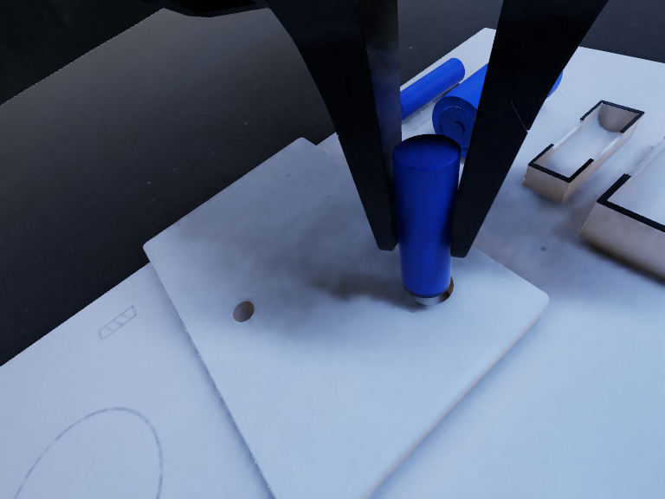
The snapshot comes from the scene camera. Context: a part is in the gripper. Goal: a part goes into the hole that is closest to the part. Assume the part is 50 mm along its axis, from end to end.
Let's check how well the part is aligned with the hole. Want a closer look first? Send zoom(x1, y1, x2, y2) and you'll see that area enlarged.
zoom(330, 110, 560, 340)
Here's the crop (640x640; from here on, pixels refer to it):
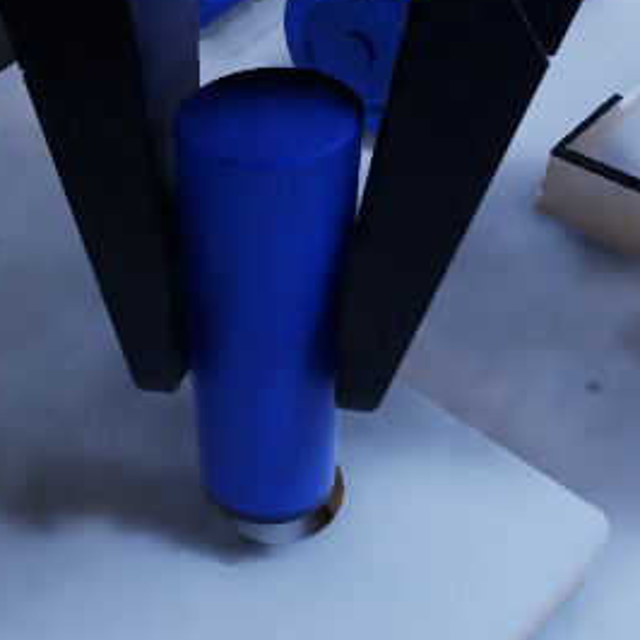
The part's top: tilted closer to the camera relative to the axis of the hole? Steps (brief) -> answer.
Leading end at (265, 473)
30 mm back along its center line: (266, 287)
If it were straight, that would be at (259, 318)
The difference has a component of 32.6 px farther from the camera
At about 7.68 px/mm, that's 32.6 / 7.68 = 4.2 mm
Its top leans asin(4.2 / 30) = 8° that way, so its leading end points closer to the camera
So: No
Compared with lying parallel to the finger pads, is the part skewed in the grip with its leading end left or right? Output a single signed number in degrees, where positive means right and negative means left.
0
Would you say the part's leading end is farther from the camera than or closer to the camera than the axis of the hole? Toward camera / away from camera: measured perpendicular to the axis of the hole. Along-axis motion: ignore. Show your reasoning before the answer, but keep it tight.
Leading end at (265, 473), hole at (275, 484)
Gap along the axis ≈ 8.7 mm
Pushed straight in, it lands at (266, 507)
Its miss has a component of 22.9 px closer to the camera
Scale that way ≈ 6.72 px/mm
Offset = 22.9 / 6.72 = 3.4 mm
So: Closer
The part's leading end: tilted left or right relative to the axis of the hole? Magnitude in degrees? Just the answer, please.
Left, 2°
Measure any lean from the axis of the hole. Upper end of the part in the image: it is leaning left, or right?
right
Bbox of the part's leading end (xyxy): [198, 424, 334, 527]
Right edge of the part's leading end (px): (334, 474)
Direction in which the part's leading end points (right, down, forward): [0.19, 0.69, 0.70]
